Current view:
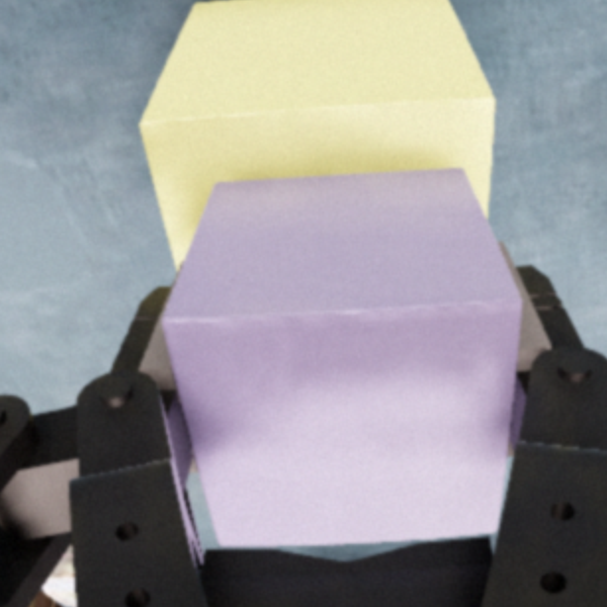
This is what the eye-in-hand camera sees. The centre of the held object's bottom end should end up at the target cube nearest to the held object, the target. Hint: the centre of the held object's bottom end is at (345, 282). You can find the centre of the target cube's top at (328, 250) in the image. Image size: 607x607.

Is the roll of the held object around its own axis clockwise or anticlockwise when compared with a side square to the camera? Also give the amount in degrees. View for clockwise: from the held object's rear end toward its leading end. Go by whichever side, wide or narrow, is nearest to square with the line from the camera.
2° anticlockwise
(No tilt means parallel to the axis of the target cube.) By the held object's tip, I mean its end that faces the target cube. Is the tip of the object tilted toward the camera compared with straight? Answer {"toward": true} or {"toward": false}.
{"toward": false}
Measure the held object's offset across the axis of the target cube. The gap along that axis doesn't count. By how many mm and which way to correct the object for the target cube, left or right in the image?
3.6 mm left
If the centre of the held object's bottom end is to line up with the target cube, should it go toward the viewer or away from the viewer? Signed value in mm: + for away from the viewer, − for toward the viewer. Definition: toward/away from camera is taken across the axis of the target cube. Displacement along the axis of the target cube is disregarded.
-3.0
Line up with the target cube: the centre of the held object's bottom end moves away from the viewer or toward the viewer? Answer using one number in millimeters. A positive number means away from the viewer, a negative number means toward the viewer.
-3.0
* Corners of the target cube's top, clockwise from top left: (136, 122), (497, 97), (477, 346), (201, 363)
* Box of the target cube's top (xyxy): [136, 97, 497, 363]
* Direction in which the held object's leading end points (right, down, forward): [-0.01, -0.42, 0.91]
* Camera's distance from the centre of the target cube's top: 15.4 cm
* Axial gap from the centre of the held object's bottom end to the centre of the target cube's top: 7.3 mm
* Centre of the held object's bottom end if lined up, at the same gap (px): (328, 272)
